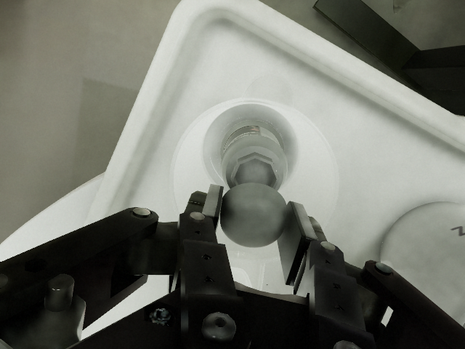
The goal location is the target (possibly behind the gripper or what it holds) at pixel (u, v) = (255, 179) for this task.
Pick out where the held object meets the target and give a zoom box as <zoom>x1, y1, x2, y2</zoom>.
<zoom>170, 140, 310, 280</zoom>
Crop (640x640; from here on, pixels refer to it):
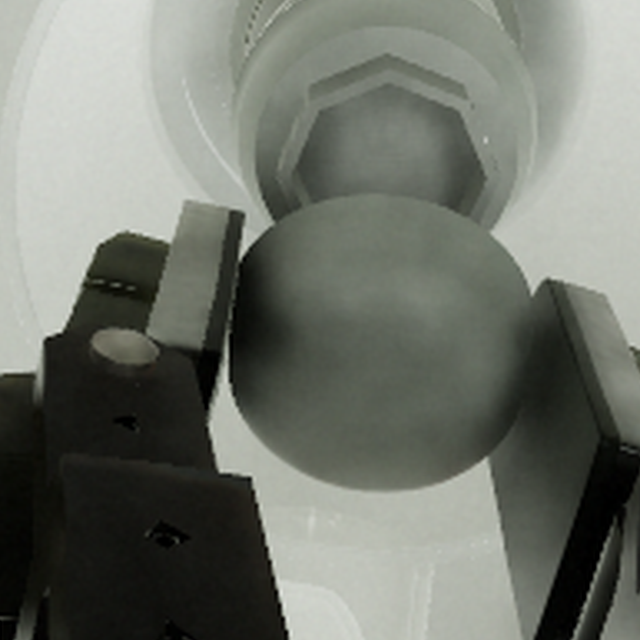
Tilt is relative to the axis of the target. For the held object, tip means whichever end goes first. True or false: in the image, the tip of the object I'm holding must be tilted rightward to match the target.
False
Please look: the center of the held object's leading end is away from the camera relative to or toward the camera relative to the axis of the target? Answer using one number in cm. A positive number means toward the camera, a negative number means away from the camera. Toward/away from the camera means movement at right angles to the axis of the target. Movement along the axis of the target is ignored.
-0.81
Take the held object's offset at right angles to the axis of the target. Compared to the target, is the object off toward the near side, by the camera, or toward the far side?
Toward the far side, 8.1 mm.
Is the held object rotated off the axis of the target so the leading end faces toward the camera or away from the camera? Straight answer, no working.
Toward
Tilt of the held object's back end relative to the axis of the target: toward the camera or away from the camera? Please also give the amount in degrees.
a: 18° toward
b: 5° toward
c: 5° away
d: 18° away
d
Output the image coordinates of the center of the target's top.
(388, 179)
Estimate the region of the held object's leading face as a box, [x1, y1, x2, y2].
[227, 195, 534, 431]
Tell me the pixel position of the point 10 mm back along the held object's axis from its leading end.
(374, 387)
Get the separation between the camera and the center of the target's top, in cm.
18.2 cm
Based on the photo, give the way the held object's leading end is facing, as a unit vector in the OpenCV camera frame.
[0.10, -0.57, 0.82]
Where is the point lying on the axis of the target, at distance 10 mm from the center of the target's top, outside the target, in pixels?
(391, 206)
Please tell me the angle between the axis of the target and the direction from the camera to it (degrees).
17°
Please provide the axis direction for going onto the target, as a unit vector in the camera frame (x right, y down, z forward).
[0.03, -0.27, 0.96]
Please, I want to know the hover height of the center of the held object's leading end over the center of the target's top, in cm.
2.17 cm
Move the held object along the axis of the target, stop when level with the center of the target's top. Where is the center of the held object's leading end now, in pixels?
(374, 248)
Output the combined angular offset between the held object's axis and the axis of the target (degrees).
19°
